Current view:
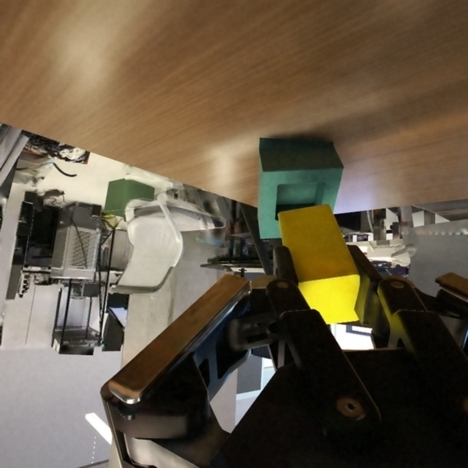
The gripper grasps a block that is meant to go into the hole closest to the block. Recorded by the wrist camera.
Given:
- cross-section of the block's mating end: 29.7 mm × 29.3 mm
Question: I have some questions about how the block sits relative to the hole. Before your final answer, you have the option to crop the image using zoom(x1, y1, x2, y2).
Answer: zoom(150, 120, 410, 380)
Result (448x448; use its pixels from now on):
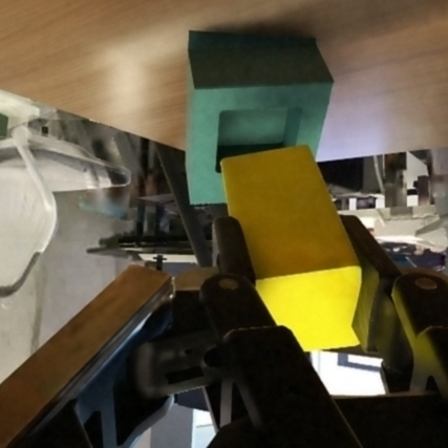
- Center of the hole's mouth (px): (256, 141)
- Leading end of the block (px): (268, 187)
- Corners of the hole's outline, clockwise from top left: (219, 110), (303, 106), (290, 169), (215, 173)
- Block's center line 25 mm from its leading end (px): (280, 232)
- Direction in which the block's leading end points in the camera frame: [0.02, -0.57, 0.82]
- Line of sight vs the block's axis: 36°
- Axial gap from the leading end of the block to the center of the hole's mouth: 30.2 mm
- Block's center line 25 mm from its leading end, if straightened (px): (283, 242)
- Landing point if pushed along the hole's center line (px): (253, 132)
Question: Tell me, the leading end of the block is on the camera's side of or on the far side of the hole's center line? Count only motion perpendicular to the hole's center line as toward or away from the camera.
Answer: Camera's side
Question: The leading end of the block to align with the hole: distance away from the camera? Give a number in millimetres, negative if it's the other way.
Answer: 4.9
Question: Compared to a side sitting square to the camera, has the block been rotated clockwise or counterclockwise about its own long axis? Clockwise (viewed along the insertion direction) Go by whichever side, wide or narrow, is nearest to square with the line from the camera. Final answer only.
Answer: Clockwise
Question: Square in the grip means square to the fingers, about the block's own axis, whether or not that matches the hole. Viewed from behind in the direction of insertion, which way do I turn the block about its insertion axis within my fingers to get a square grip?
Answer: Clockwise
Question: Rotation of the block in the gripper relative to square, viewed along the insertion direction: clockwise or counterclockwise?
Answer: Counterclockwise
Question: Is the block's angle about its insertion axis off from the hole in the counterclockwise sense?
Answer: Yes.
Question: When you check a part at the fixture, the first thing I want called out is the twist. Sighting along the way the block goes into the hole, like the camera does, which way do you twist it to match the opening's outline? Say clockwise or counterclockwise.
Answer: clockwise
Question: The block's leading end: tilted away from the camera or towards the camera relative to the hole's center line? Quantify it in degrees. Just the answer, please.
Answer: 10° away
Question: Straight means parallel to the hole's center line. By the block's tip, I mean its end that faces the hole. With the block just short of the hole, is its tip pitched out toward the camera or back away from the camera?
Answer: Back away from the camera
